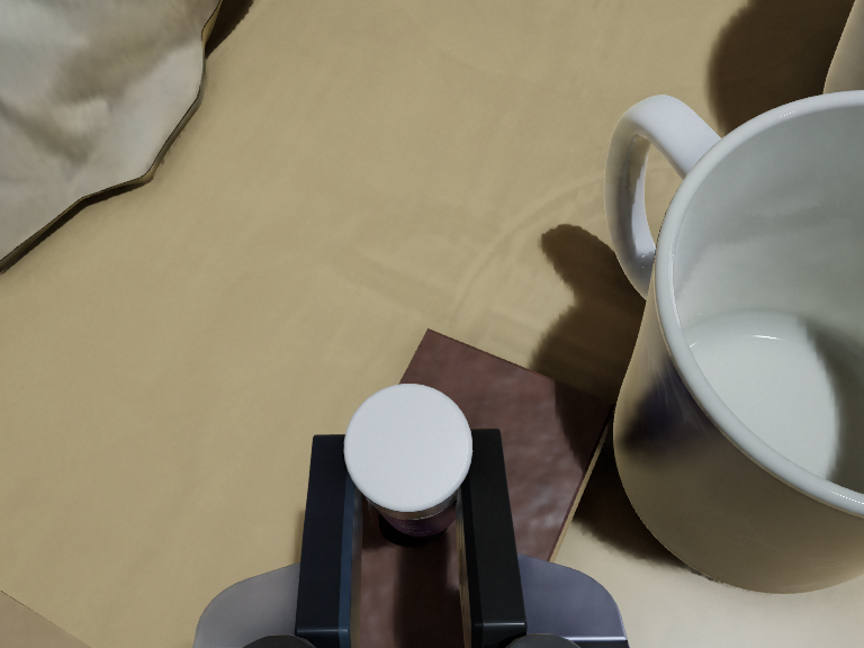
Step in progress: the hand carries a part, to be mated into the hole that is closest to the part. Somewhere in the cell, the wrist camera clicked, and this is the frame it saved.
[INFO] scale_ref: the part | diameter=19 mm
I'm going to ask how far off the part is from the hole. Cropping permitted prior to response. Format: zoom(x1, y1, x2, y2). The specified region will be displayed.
zoom(230, 280, 530, 580)
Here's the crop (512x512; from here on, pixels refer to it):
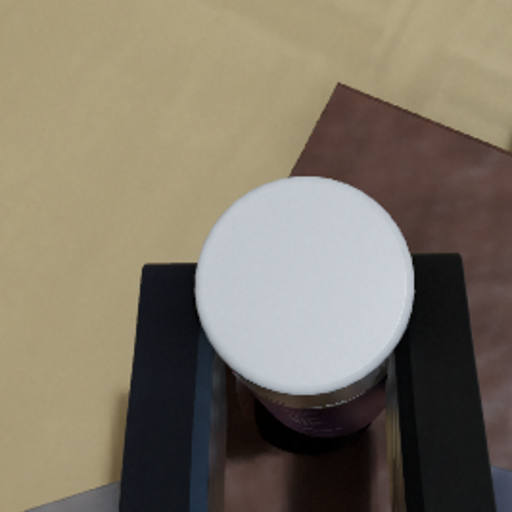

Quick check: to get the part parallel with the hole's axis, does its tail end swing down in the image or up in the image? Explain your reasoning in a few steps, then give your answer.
Lower end at (326, 362)
50 mm back along its center line: (311, 309)
If it were straight, that would be at (268, 243)
The difference has a component of 65.3 px down in the image
At about 10.0 px/mm, that's 65.3 / 10.0 = 6.5 mm
Its tail end leans asin(6.5 / 50) = 7° that way, so its lower end points up in the image
Answer: Up

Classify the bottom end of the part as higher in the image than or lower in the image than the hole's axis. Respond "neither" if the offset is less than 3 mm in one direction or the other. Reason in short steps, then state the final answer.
Lower end at (326, 362), hole at (311, 377)
Gap along the axis ≈ 5.4 mm
Pushed straight in, it lands at (331, 371)
Its miss has a component of 5.7 px up in the image
Scale that way ≈ 7.52 px/mm
Offset = 5.7 / 7.52 = 0.8 mm
Answer: neither

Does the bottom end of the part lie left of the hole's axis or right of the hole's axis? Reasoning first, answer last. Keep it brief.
Lower end at (326, 362), hole at (311, 377)
Gap along the axis ≈ 5.4 mm
Pushed straight in, it lands at (331, 371)
Its miss has a component of 19.9 px right
Scale that way ≈ 7.51 px/mm
Offset = 19.9 / 7.51 = 2.6 mm
Answer: Right

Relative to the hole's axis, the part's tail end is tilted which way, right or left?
Right

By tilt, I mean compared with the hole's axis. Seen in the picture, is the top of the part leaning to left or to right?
right

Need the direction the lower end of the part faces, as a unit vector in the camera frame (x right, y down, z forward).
[0.02, 0.29, 0.96]

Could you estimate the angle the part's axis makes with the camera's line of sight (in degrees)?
6°

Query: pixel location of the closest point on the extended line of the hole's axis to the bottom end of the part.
(306, 368)
